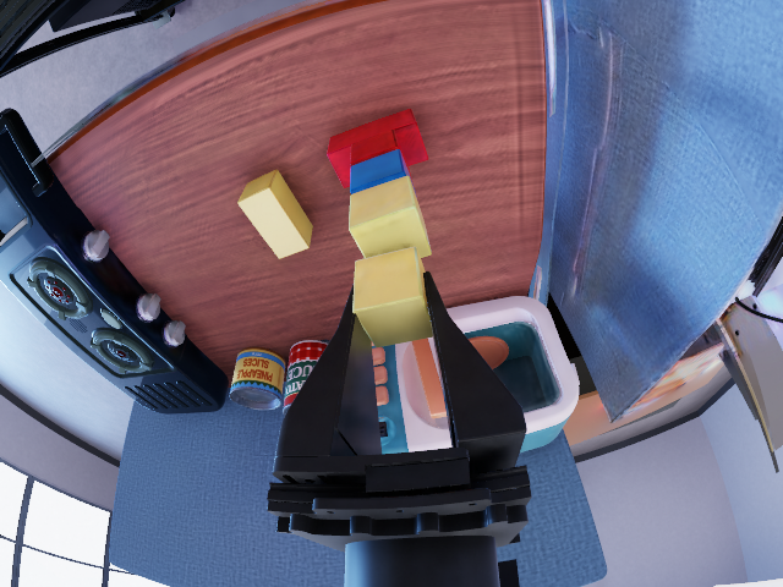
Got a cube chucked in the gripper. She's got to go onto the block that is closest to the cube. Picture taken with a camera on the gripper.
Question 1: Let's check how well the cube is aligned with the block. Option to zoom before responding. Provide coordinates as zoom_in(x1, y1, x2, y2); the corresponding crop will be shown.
zoom_in(310, 180, 500, 370)
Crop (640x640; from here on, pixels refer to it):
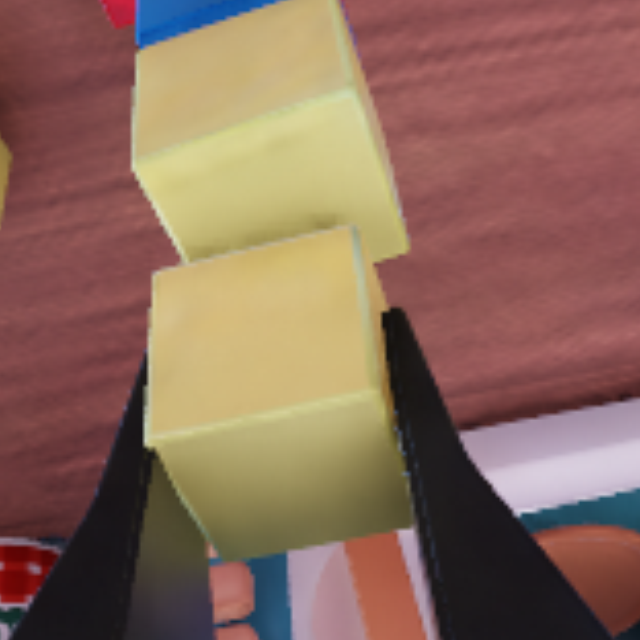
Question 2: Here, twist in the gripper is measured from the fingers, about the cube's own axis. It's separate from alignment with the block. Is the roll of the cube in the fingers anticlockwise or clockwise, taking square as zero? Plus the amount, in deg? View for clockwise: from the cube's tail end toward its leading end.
6° anticlockwise
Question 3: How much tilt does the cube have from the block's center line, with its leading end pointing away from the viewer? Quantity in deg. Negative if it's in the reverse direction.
-2
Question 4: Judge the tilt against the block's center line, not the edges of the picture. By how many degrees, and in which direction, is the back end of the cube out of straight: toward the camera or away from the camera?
2°, away from the camera
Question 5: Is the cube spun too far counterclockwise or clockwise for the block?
Clockwise
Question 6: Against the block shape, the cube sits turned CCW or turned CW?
CW
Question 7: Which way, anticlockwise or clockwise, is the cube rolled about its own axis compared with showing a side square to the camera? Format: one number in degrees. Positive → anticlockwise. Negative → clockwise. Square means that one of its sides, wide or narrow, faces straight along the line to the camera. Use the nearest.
14
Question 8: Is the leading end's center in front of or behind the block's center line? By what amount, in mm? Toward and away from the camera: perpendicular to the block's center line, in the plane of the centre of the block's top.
16.7 mm behind
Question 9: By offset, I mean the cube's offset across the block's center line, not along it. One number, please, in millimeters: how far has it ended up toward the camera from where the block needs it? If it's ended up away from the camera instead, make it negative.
-16.7 mm
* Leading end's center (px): (284, 317)
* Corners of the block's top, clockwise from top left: (125, 162), (357, 87), (415, 253), (208, 315)
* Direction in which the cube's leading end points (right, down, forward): [-0.03, -0.76, 0.65]
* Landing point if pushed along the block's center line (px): (283, 300)
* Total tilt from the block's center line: 3°
